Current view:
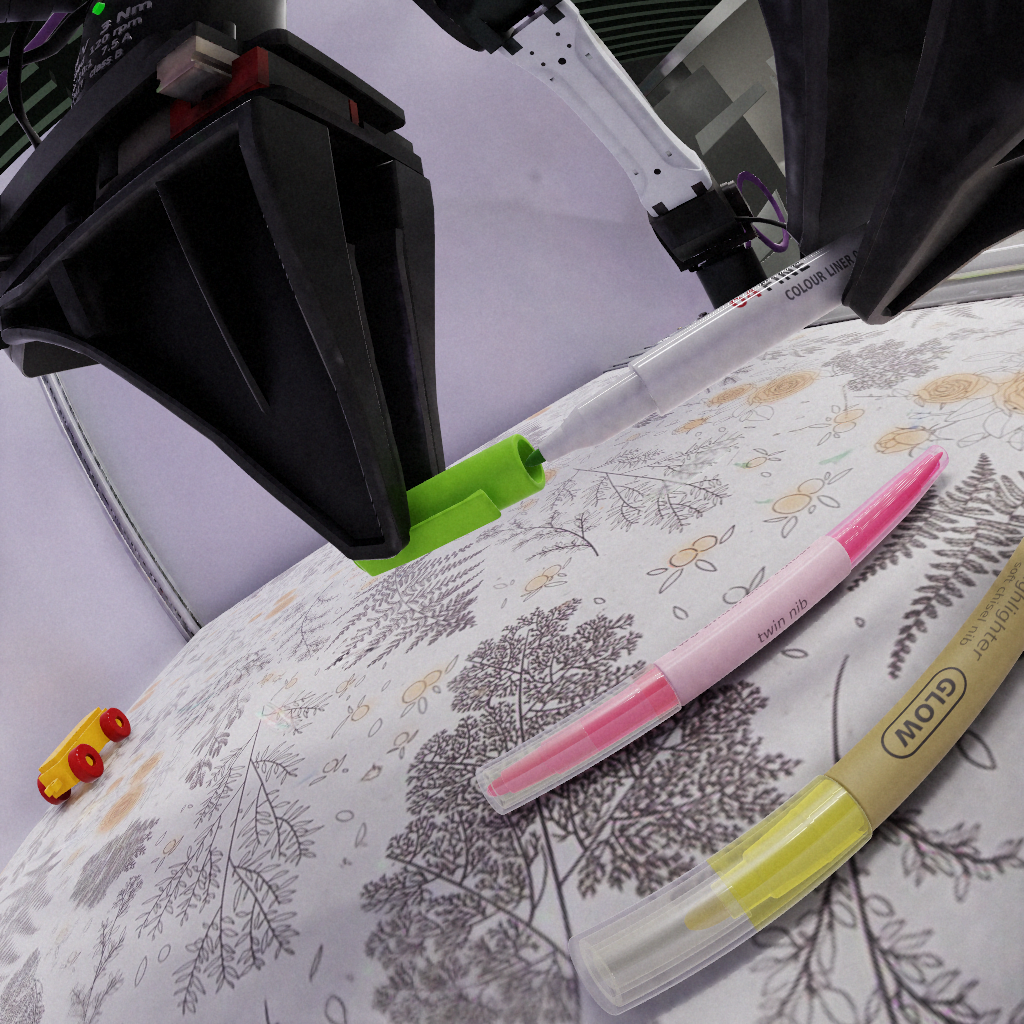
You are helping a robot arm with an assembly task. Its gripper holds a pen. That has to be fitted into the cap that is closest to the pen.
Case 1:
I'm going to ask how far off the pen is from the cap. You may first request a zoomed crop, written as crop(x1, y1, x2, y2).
crop(450, 350, 700, 600)
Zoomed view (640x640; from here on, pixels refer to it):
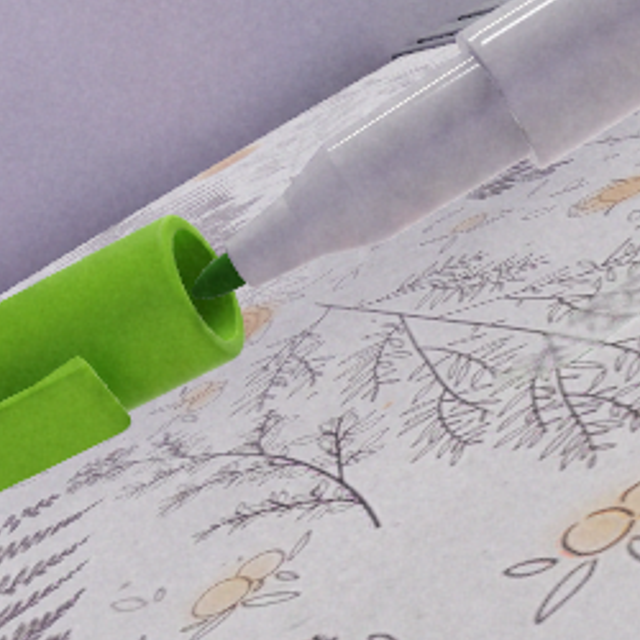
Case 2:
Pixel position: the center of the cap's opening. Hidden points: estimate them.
[204, 284]
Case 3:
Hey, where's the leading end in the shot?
[192, 295]
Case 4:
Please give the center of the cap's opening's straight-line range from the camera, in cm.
9.3 cm
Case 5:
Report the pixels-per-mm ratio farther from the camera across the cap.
4.4
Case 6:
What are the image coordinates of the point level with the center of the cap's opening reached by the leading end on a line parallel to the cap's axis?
[184, 299]
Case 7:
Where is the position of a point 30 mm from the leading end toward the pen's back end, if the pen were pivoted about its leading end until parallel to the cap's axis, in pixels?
[611, 91]
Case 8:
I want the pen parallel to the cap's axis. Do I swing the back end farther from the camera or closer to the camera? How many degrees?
Closer, 9 degrees
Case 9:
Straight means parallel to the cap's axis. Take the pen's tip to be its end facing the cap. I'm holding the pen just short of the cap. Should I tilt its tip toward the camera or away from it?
Away from the camera.
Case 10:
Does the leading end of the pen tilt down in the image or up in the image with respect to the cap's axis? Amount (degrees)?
Down, 6 degrees
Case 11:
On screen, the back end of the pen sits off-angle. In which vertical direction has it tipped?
Up
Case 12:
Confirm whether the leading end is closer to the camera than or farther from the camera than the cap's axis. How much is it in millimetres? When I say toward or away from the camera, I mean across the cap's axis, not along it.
Closer, 5.3 mm
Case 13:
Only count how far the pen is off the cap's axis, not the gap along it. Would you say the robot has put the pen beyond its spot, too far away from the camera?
No
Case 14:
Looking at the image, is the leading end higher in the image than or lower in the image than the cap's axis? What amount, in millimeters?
Lower, 0.3 mm
